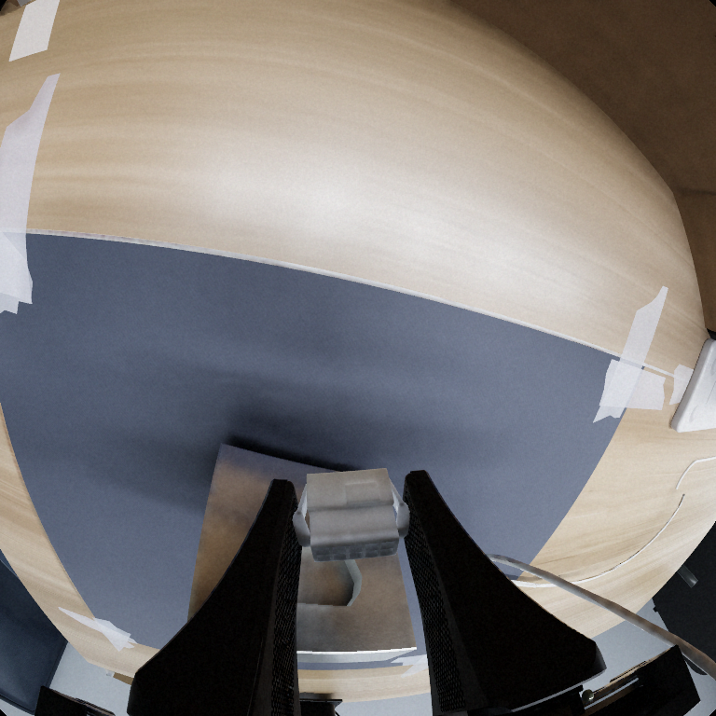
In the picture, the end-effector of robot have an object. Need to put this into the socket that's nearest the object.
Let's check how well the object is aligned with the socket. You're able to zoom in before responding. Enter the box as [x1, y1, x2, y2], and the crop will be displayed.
[190, 420, 410, 640]
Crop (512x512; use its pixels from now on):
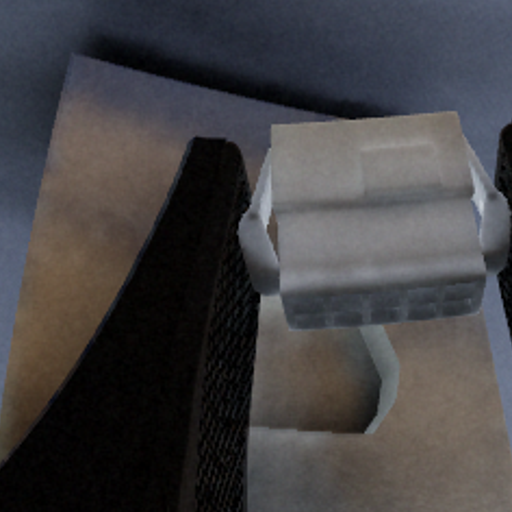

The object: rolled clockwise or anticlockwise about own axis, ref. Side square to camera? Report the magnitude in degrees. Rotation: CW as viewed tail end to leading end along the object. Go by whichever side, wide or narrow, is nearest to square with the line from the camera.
anticlockwise, 4.4 deg

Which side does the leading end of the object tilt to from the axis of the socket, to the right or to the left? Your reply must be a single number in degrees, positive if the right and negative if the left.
23.9

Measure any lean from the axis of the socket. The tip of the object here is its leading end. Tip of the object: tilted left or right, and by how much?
Right by 23.9°

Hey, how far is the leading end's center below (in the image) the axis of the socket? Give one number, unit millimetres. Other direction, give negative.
0.1
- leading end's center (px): (375, 245)
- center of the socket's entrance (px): (288, 344)
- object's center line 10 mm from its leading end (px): (373, 203)
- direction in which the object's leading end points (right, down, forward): [0.00, 0.85, 0.52]
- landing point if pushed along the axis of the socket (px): (288, 345)
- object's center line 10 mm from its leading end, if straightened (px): (408, 205)
